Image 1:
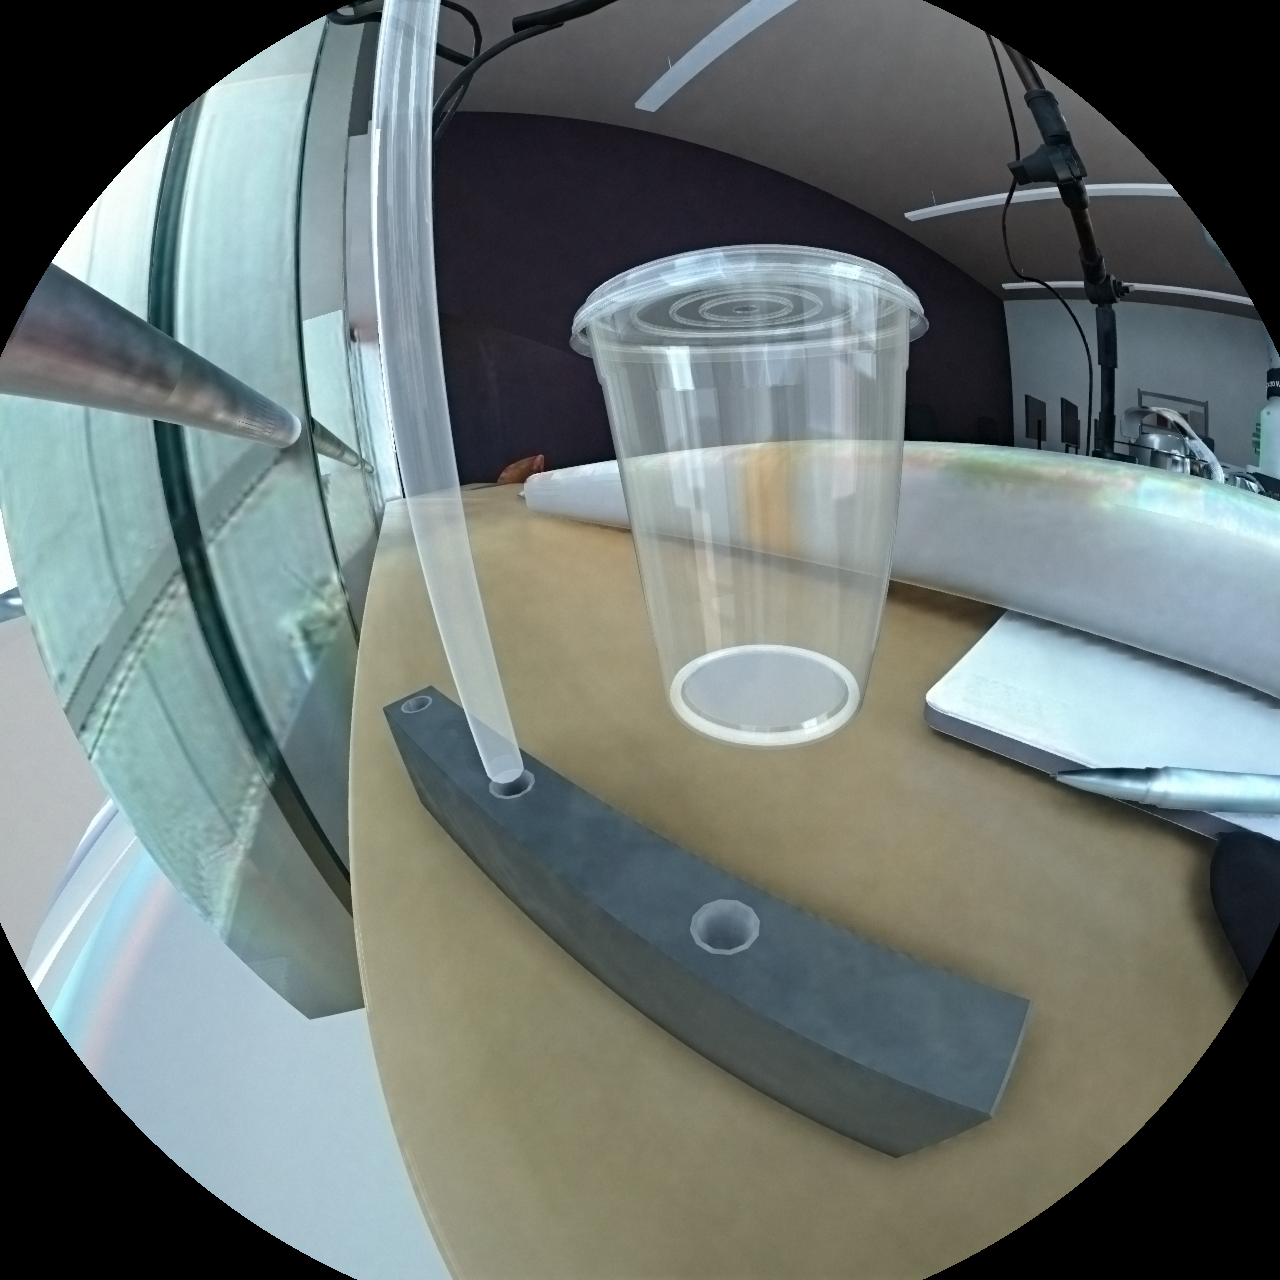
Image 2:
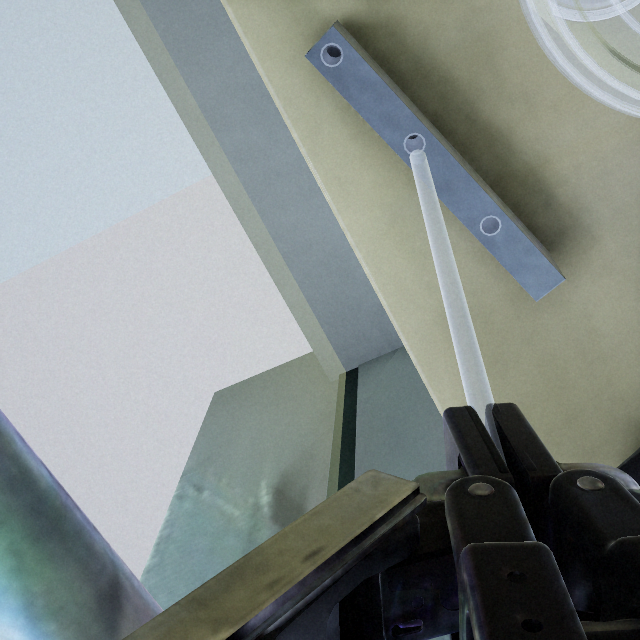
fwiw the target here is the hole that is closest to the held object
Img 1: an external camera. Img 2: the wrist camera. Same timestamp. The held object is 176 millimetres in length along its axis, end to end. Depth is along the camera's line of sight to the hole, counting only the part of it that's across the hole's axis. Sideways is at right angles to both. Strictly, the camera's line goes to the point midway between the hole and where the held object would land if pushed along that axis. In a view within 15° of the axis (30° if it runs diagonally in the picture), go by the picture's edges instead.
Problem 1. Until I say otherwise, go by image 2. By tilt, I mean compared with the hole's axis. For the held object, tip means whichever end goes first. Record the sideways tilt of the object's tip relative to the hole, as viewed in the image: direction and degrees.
Left, 4°
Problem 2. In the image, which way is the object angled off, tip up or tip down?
Tip up
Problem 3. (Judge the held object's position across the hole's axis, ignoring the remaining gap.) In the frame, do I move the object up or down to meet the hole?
up
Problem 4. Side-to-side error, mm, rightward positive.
1 mm
